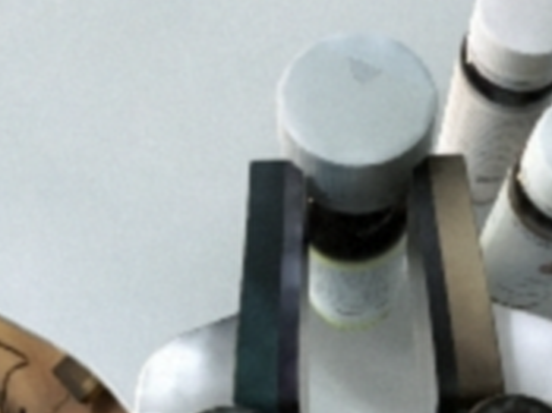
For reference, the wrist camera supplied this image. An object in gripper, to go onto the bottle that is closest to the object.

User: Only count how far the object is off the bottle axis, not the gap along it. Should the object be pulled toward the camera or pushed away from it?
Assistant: pushed
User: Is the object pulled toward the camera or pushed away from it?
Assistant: pulled
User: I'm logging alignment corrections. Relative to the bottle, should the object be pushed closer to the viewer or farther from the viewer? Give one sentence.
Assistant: It should be pushed farther from the viewer.
